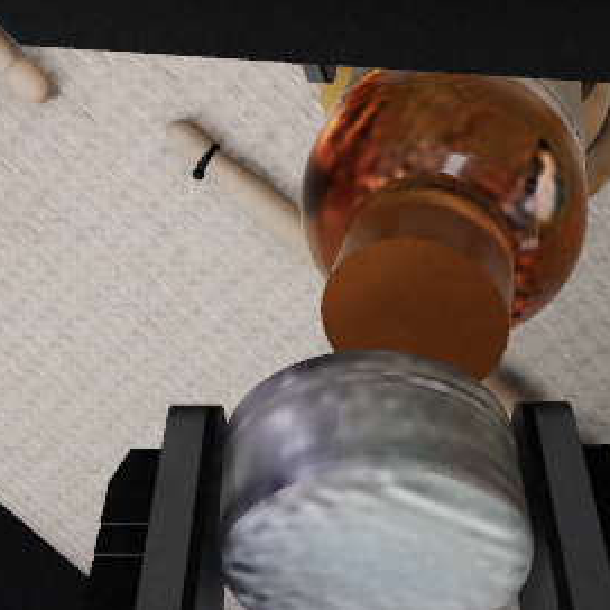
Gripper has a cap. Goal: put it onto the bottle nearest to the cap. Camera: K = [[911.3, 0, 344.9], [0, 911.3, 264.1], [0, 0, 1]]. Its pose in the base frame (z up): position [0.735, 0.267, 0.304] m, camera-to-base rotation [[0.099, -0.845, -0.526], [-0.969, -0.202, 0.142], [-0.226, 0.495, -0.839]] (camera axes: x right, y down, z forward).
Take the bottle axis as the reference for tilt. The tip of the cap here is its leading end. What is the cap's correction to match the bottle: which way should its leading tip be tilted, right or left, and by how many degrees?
Right, 15 degrees
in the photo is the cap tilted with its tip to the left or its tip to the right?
left
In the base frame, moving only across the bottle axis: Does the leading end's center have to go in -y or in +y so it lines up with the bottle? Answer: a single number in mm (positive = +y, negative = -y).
-0.4
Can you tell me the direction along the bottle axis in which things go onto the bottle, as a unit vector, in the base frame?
[0.00, 0.00, -1.00]
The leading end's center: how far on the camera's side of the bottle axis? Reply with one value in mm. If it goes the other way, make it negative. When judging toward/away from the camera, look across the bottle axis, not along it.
3.4
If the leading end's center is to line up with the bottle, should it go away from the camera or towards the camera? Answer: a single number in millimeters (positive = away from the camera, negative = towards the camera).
3.4
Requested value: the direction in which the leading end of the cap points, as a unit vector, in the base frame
[0.11, 0.24, -0.96]
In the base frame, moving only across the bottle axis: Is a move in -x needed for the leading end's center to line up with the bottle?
Yes
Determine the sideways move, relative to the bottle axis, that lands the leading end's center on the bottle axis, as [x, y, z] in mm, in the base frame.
[-3.5, -0.4, 0.0]
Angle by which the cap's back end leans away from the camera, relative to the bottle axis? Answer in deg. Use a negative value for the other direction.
5
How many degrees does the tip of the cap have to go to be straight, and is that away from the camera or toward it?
5°, away from the camera
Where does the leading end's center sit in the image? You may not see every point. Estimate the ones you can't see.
(368, 452)
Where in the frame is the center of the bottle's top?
(412, 322)
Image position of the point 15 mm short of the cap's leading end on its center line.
(371, 544)
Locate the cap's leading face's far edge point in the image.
(339, 537)
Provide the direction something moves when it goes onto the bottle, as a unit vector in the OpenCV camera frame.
[0.23, -0.50, 0.84]
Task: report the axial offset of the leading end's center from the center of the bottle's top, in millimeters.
38.7 mm
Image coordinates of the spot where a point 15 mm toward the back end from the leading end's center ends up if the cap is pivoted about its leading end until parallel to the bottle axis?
(343, 531)
